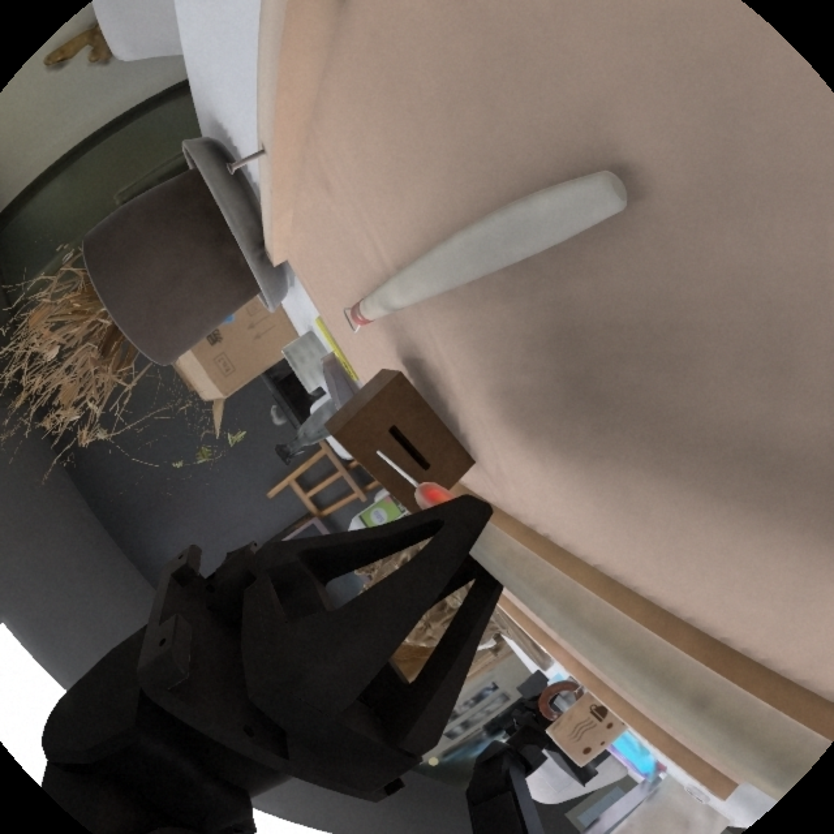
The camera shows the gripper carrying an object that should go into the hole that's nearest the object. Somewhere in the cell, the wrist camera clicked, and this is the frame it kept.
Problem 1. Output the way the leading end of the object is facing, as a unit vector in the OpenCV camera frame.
[-0.37, -0.16, 0.91]
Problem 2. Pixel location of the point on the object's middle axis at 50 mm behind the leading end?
(432, 497)
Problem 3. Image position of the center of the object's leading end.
(395, 466)
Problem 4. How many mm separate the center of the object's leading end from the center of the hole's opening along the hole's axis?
0.8 mm
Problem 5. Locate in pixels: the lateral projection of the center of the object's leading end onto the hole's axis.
(410, 449)
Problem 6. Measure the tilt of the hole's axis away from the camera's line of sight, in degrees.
26°
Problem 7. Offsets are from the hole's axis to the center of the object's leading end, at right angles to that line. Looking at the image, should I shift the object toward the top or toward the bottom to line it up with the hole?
Shift it toward the top of the image.
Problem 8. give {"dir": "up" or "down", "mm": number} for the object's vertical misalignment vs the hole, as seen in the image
{"dir": "down", "mm": 9.0}
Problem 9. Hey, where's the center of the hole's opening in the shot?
(410, 448)
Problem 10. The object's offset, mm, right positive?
-9.3 mm
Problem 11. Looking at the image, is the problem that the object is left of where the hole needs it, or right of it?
It's left of it.
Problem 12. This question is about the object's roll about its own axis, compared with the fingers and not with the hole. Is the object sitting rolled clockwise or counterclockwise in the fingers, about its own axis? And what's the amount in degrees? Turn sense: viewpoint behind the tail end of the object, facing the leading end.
Counterclockwise, 17°
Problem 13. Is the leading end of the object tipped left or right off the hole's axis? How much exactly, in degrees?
0°
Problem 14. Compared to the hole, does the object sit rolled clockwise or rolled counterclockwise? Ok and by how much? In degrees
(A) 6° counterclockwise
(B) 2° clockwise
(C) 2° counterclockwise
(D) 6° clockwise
A
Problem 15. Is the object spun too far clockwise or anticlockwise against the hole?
anticlockwise
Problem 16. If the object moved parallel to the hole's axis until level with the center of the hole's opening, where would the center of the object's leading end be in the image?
(395, 465)
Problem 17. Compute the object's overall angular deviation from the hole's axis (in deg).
0°
